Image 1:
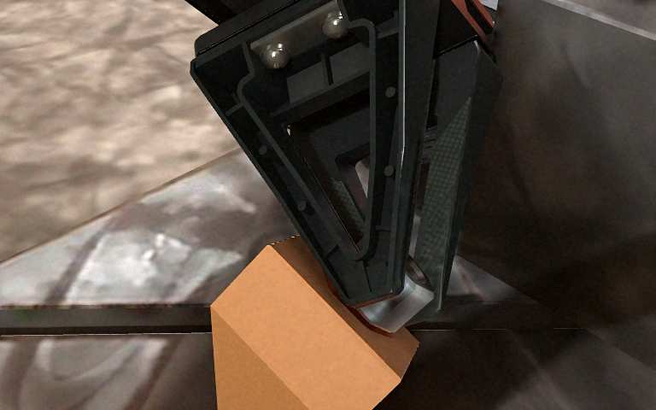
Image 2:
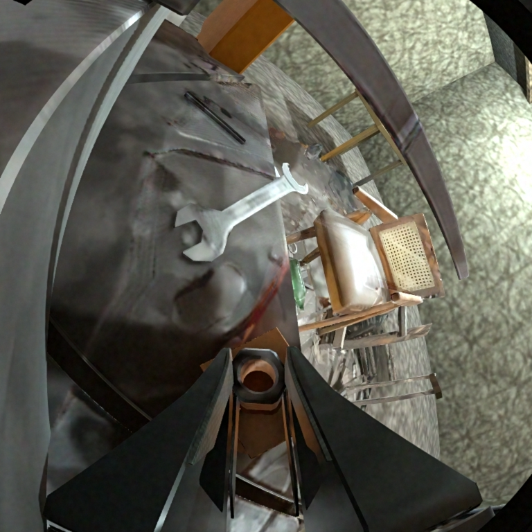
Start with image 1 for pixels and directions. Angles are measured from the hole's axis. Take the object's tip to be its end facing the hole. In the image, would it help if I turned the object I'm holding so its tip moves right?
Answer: Yes

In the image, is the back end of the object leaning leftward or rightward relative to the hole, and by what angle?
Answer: Rightward, 3°
